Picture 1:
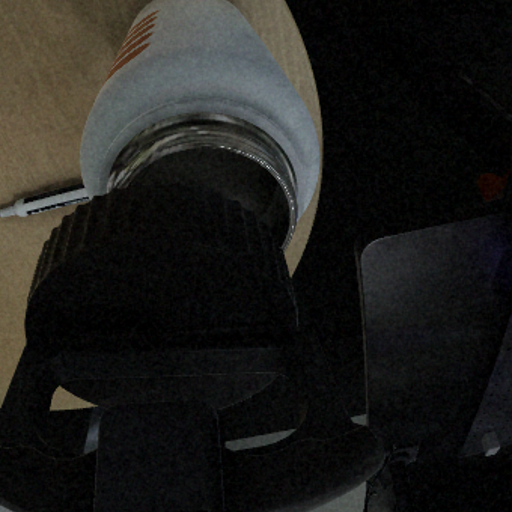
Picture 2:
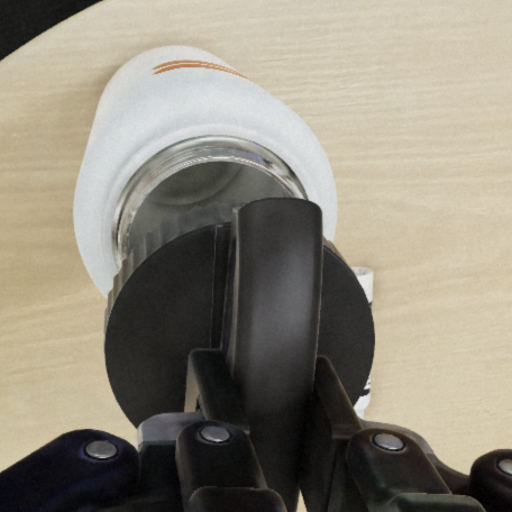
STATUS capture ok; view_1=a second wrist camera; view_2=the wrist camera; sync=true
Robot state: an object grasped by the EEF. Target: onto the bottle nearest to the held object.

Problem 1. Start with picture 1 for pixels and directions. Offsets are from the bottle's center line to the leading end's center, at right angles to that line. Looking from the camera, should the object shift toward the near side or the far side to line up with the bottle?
Near side

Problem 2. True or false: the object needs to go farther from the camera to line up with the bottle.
False

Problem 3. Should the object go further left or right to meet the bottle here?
right

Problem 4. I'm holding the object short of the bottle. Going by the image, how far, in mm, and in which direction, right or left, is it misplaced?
12.2 mm, left
